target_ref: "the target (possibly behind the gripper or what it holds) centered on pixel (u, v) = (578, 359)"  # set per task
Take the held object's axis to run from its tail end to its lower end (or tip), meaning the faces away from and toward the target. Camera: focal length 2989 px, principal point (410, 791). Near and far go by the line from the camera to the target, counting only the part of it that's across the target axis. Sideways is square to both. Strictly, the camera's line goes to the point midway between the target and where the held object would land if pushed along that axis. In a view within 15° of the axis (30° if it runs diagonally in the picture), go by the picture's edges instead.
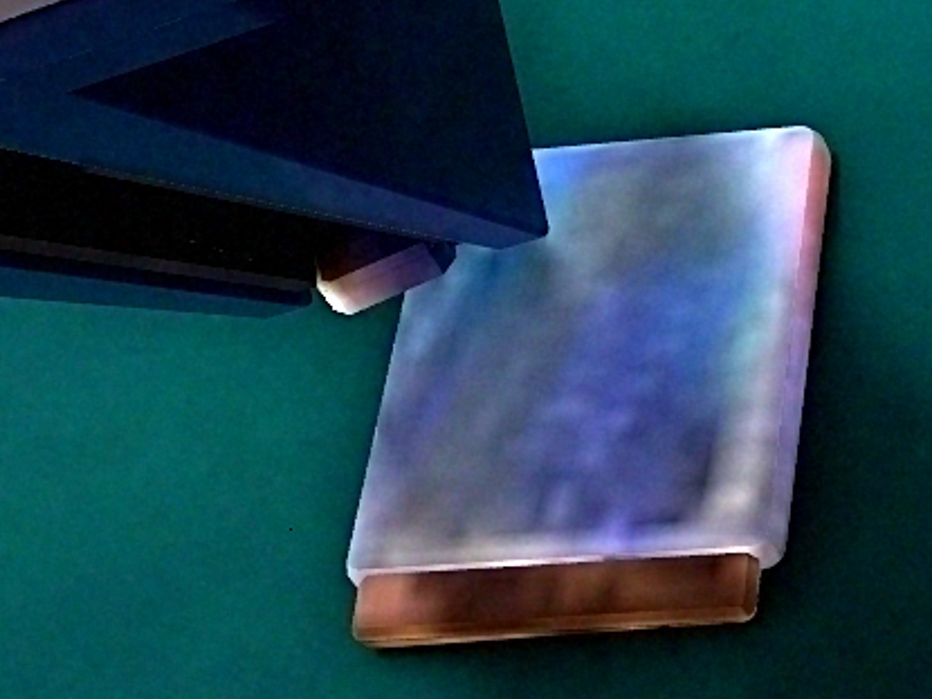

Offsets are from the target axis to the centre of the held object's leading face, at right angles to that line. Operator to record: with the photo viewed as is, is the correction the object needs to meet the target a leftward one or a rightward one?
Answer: Rightward
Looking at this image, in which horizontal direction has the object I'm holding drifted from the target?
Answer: To the left.
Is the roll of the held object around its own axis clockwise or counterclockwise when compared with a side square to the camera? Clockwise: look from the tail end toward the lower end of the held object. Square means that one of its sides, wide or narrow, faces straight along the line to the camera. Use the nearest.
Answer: Clockwise
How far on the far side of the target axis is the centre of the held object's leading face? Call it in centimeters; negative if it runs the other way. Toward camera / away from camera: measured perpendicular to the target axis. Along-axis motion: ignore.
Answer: 0.73
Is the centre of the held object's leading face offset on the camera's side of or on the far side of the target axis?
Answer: Far side
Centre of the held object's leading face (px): (384, 217)
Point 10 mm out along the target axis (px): (522, 269)
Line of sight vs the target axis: 42°
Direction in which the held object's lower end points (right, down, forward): [0.43, 0.47, 0.77]
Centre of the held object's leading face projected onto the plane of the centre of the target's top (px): (463, 336)
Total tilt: 3°
